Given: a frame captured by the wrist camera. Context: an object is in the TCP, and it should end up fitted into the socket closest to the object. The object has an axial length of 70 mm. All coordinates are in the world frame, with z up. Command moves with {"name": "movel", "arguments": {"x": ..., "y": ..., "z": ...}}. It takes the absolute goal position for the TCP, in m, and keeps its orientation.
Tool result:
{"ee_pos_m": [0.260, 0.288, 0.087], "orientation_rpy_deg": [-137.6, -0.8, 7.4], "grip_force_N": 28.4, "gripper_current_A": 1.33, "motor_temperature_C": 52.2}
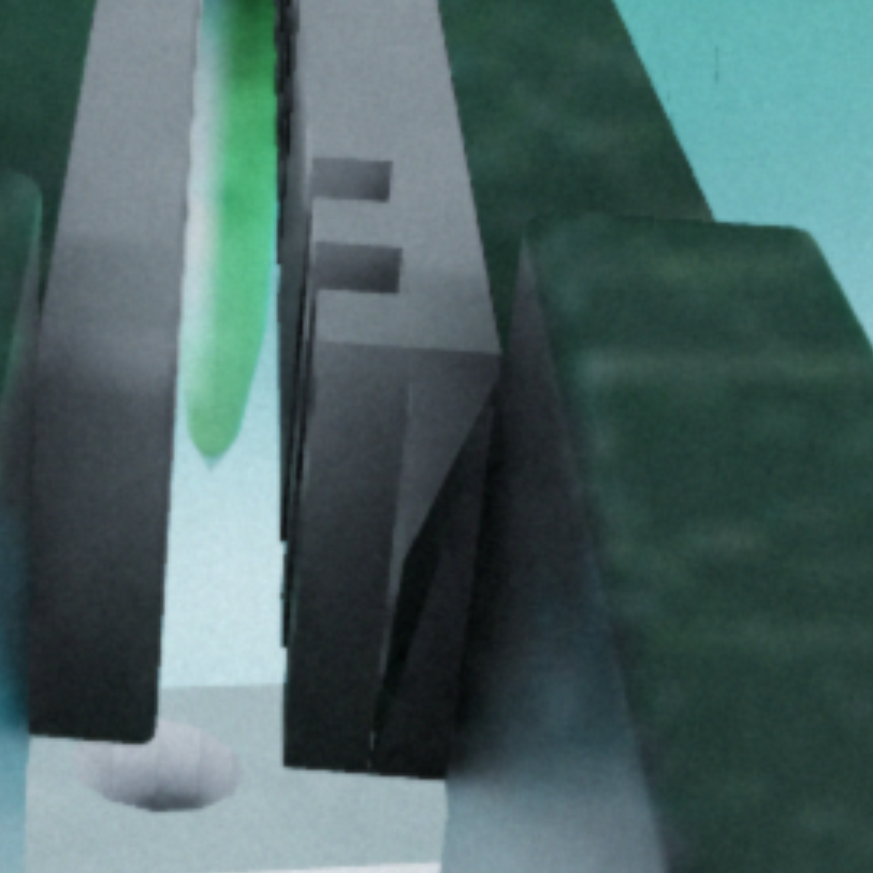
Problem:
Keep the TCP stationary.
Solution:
{"name": "movel", "arguments": {"x": 0.260, "y": 0.288, "z": 0.087}}
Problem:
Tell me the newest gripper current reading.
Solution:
1.33 A
